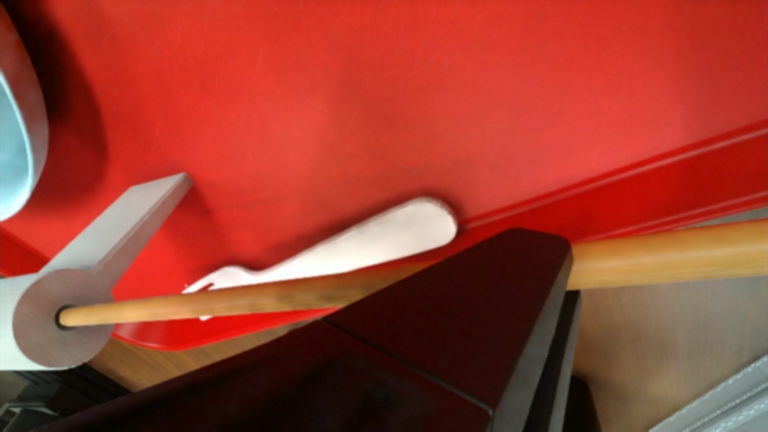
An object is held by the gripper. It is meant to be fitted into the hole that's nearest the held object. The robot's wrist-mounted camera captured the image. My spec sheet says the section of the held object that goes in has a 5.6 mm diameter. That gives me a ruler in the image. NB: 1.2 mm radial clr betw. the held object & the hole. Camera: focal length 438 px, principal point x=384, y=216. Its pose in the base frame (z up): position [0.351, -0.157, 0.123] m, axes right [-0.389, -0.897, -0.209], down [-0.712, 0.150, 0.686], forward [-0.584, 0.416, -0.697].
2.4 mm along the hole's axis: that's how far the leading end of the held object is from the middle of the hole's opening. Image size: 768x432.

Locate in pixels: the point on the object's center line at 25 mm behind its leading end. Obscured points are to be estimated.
x=123, y=311

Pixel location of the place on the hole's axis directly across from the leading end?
x=74, y=317

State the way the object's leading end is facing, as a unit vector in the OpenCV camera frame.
[-0.90, 0.16, 0.41]

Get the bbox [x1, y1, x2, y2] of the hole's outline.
[54, 303, 83, 331]

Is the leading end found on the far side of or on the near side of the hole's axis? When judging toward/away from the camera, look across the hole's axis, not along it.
Near side

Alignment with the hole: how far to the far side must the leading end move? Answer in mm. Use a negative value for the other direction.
2.0

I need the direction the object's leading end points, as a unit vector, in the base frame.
[0.00, 1.00, 0.01]

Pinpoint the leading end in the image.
x=67, y=317

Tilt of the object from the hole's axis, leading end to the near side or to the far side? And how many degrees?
1° to the near side

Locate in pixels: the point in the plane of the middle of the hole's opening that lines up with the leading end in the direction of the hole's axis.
x=62, y=317

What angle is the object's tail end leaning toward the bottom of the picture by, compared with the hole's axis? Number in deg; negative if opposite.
0

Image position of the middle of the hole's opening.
x=69, y=317

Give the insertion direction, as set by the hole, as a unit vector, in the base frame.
[0.00, 1.00, 0.00]

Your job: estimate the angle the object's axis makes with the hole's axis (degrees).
1
